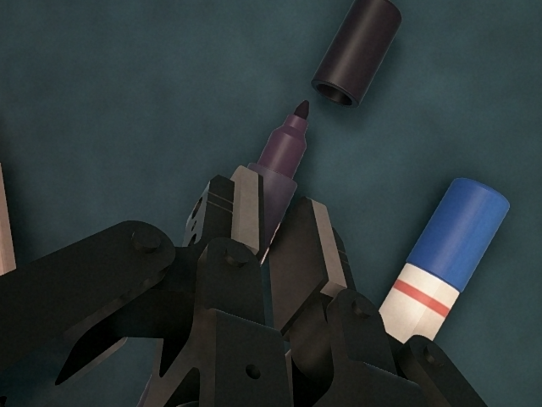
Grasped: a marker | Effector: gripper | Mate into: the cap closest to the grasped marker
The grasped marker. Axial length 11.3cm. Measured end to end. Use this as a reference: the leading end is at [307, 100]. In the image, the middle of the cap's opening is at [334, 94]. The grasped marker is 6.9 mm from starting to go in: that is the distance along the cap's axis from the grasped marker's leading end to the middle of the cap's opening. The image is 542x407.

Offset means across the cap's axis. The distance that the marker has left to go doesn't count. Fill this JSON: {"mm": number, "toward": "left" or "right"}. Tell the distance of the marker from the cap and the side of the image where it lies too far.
{"mm": 6.8, "toward": "left"}
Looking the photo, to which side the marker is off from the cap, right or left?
Left
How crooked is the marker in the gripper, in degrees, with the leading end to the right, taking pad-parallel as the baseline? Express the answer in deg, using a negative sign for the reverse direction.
+1
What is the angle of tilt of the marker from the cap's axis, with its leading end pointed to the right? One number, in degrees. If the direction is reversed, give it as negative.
-3
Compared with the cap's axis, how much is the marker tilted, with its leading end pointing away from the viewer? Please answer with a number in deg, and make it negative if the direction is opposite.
+1
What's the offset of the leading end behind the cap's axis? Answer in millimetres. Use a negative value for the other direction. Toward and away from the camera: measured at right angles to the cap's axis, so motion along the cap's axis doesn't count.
-3.8
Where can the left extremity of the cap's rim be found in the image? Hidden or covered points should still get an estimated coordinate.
[316, 85]
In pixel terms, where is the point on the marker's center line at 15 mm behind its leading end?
[287, 143]
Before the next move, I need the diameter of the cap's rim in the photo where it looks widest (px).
38
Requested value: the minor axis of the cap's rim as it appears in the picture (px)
12
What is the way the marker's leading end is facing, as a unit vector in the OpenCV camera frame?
[0.41, -0.91, 0.07]
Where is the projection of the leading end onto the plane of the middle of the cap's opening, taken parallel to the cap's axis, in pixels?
[317, 81]
